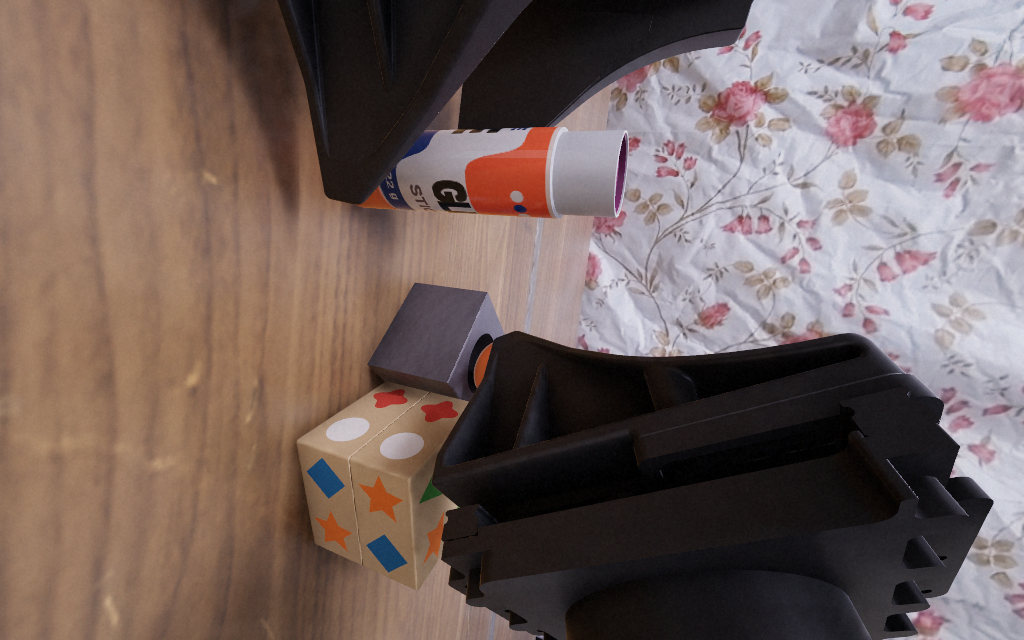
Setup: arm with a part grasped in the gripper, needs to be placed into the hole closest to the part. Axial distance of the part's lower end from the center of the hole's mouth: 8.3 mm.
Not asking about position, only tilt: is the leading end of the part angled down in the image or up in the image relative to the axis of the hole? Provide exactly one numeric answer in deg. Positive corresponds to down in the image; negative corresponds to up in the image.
-8
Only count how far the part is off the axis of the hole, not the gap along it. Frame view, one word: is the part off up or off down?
down
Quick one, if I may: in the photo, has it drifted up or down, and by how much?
Down, 0.9 mm
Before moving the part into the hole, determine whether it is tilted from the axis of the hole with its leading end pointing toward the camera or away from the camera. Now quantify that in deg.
Away, 28°
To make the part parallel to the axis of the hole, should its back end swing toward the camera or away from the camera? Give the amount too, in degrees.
Away, 28°
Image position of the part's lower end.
(497, 368)
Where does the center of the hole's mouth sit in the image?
(482, 363)
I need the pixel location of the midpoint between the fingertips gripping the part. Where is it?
(520, 354)
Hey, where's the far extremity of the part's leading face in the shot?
(517, 374)
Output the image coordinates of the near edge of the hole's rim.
(469, 360)
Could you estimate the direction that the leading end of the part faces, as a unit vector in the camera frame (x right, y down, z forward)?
[-0.64, -0.17, 0.75]
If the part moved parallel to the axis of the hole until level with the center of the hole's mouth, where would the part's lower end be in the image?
(481, 365)
